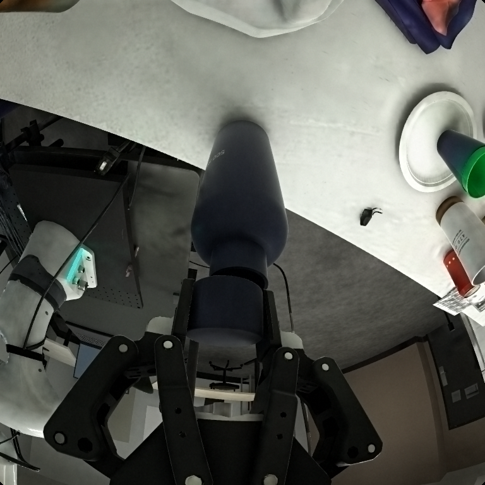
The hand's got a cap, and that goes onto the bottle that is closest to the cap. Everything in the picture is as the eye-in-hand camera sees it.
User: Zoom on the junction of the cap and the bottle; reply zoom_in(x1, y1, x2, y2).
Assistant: zoom_in(120, 230, 280, 390)
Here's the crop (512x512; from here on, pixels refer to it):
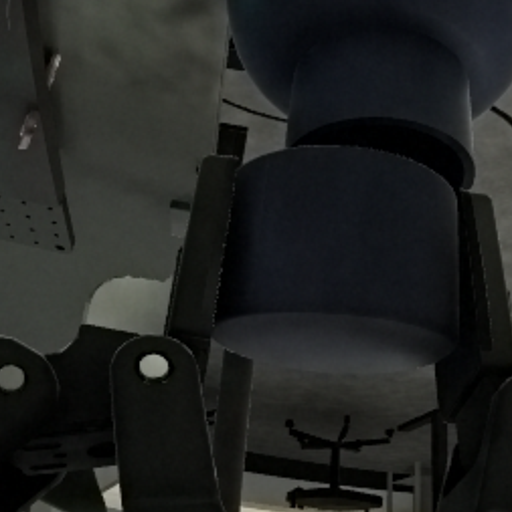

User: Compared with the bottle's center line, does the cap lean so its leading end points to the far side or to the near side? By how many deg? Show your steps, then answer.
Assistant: If it were straight, the cap would be seen about 58° from end-on
It's seen about 64° from end-on
Its rear end leans 64 - 58 = 6° to the far side, so its leading end points to the near side
So: Near side, 6 degrees

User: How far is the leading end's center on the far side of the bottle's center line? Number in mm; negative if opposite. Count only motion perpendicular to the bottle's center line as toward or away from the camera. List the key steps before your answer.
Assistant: Leading end at (341, 200), bottle at (378, 176)
Gap along the axis ≈ 5.8 mm
Pushed straight on, it lands at (342, 174)
Its miss has a component of 1.0 px to the near side
Scale that way ≈ 2.95 px/mm
Offset = 1.0 / 2.95 = 0.3 mm
So: -0.3

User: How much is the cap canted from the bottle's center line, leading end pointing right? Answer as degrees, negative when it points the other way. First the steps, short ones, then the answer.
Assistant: Leading end at (341, 200)
20 mm back along its center line: (335, 302)
If it were straight, that would be at (335, 298)
The difference has a component of 1.0 px left
At about 5.89 px/mm, that's 1.0 / 5.89 = 0.2 mm
Its rear end leans asin(0.2 / 20) = 1° that way, so its leading end points right
So: 1

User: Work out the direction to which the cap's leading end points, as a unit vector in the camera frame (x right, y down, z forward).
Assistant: [0.02, -0.79, 0.62]
